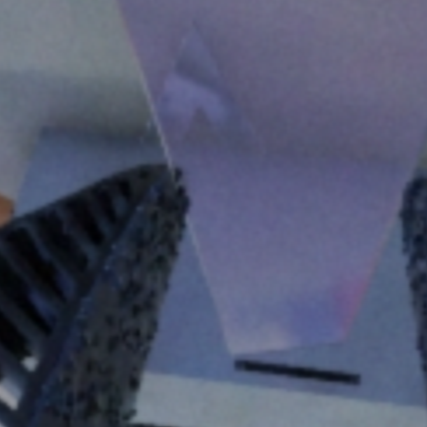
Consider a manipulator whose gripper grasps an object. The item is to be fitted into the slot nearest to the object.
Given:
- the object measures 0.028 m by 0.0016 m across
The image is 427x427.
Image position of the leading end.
[287, 348]

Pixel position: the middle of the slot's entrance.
[296, 372]

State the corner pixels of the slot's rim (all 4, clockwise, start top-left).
[243, 360], [351, 374], [350, 383], [242, 369]

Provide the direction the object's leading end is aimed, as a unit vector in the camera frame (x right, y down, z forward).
[0.01, 0.21, 0.98]

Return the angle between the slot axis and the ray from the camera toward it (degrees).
22 degrees

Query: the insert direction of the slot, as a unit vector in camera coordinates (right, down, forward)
[0.00, 0.40, 0.92]

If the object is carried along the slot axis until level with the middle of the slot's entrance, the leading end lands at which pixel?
[286, 365]

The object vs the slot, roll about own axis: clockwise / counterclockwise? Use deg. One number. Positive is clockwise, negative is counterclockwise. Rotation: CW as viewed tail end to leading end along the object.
-15

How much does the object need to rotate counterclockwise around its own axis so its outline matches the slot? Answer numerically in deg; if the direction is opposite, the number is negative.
-15

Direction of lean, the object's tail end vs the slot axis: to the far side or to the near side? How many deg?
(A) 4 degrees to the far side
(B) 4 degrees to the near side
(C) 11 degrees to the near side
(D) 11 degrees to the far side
C

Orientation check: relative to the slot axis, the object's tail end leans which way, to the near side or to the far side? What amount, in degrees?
near side, 11 degrees

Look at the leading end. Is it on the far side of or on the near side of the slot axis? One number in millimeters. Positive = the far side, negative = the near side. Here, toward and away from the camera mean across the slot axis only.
1.5

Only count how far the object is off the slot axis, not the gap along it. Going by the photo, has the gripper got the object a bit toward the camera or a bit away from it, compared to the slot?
A bit away from the camera, 1.5 mm.

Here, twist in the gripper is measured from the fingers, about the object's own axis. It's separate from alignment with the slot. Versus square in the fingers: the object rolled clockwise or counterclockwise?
counterclockwise
